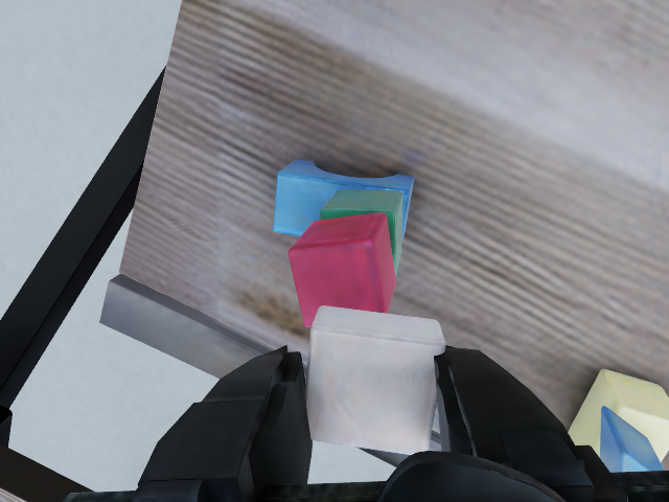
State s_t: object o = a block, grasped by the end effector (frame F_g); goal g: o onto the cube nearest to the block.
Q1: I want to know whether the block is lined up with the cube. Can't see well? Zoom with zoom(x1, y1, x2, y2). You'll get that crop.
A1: zoom(140, 112, 530, 502)
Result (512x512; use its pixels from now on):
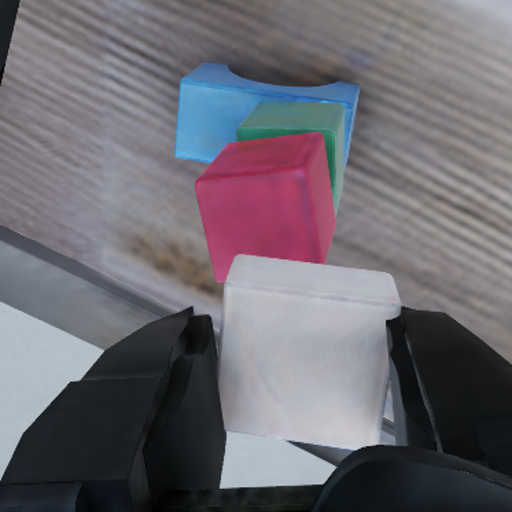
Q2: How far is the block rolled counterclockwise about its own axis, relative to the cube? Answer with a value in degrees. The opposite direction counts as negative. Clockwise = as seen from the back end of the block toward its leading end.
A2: -15
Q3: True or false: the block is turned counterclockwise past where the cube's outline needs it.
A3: False
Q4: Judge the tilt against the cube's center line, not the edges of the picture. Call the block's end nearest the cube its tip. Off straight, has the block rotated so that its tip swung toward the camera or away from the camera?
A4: Away from the camera
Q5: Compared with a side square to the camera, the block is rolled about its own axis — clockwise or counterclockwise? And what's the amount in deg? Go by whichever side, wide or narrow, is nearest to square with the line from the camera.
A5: clockwise, 4 degrees
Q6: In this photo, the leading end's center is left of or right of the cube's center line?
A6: right
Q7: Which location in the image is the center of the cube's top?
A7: (258, 229)
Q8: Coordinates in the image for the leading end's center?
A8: (304, 330)
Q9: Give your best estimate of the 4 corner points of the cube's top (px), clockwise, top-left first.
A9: (190, 178), (306, 167), (324, 280), (214, 284)
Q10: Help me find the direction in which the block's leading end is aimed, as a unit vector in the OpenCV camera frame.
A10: [0.10, -0.22, 0.97]
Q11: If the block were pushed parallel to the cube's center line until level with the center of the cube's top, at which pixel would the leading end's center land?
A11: (325, 249)
